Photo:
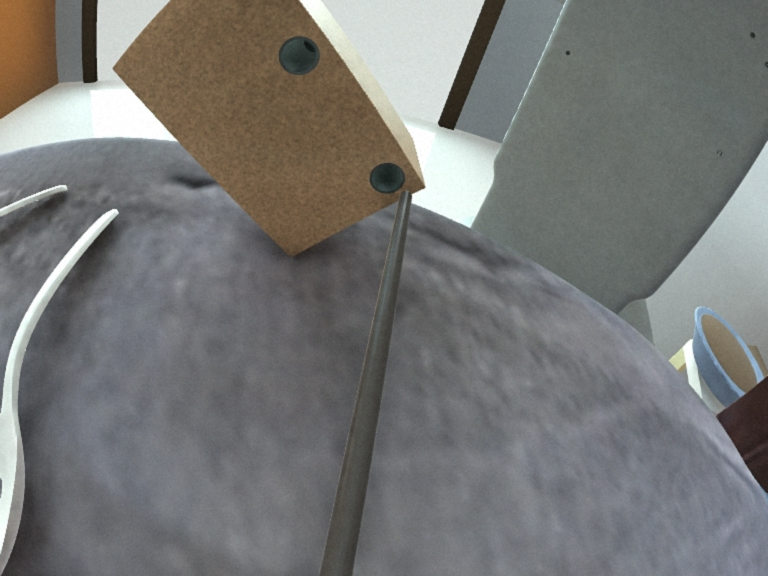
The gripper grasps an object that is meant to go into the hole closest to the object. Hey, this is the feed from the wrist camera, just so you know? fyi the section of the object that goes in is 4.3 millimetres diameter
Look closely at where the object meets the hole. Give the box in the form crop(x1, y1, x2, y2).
crop(310, 160, 430, 280)
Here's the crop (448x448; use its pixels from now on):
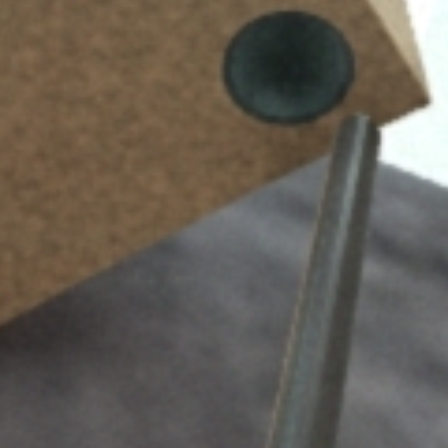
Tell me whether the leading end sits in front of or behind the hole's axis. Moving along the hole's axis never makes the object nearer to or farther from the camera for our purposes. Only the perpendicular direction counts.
behind
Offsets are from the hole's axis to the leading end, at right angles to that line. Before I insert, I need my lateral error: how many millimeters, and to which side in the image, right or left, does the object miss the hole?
5.4 mm, right
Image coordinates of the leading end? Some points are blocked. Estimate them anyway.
(359, 129)
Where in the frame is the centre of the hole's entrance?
(288, 69)
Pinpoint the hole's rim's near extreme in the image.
(281, 20)
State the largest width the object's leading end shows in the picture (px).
47 px
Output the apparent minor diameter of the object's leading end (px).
39 px
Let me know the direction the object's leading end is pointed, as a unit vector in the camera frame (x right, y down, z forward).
[0.14, -0.71, 0.69]
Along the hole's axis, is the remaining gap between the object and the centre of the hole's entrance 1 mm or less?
no
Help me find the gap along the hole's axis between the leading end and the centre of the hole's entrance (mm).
5.3 mm
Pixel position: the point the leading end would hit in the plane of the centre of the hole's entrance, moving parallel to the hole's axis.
(354, 98)
